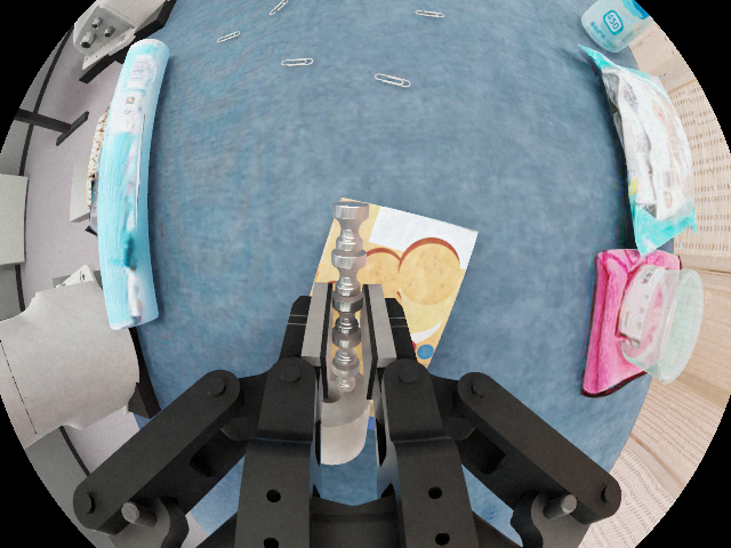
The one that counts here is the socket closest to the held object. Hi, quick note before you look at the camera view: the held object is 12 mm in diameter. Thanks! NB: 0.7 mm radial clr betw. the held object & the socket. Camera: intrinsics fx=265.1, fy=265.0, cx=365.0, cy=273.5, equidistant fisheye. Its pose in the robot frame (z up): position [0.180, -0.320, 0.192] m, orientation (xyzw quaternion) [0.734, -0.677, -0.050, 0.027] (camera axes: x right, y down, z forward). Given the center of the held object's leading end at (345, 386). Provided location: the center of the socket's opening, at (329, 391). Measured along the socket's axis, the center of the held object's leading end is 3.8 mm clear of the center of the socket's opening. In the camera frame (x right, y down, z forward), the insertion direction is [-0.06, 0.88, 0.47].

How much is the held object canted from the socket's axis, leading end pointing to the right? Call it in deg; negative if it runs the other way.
0

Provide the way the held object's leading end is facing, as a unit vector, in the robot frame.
[-0.96, -0.01, -0.29]

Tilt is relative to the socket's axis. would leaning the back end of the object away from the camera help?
no

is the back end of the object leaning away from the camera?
yes

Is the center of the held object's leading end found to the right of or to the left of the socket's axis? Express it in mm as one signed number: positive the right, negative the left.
+8
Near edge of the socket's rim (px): (329, 403)
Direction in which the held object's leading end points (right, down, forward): [-0.06, 0.92, 0.39]
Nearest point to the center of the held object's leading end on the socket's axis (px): (328, 386)
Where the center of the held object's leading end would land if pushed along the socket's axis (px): (345, 391)
